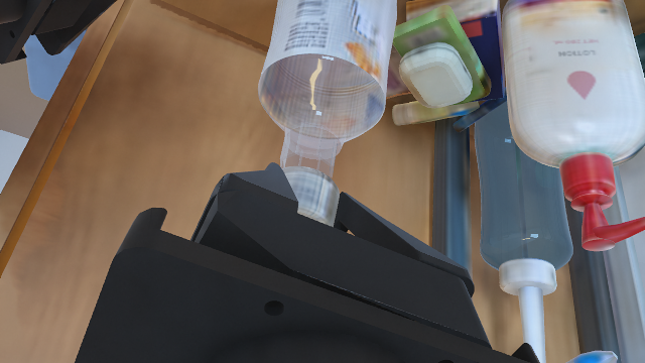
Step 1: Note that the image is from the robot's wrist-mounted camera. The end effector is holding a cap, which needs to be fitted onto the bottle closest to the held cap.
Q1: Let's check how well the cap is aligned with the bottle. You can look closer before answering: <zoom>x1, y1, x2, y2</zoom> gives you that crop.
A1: <zoom>250, 130, 360, 240</zoom>
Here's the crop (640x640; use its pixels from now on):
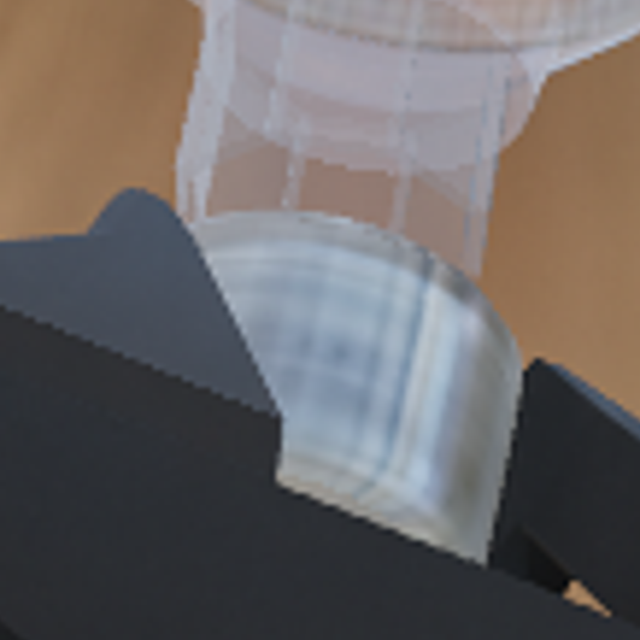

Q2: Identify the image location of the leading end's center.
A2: (321, 323)

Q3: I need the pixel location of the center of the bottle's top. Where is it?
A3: (329, 223)

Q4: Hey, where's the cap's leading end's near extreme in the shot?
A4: (343, 210)

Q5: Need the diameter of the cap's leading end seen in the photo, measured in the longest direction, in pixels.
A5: 383 px

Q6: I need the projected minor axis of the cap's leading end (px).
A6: 217 px

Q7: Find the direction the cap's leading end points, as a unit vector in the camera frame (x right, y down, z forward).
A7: [0.16, -0.80, 0.58]

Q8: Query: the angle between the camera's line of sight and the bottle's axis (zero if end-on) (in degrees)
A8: 59°

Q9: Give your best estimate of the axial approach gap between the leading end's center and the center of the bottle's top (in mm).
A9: 9 mm

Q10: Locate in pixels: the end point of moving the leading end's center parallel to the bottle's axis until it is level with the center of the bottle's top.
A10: (340, 219)

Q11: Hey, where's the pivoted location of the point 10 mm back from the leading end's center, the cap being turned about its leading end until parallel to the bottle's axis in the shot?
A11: (298, 447)

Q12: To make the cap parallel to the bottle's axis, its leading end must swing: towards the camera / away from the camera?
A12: towards

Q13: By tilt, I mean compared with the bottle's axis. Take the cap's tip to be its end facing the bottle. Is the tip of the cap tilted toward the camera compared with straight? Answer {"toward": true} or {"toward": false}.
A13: {"toward": false}
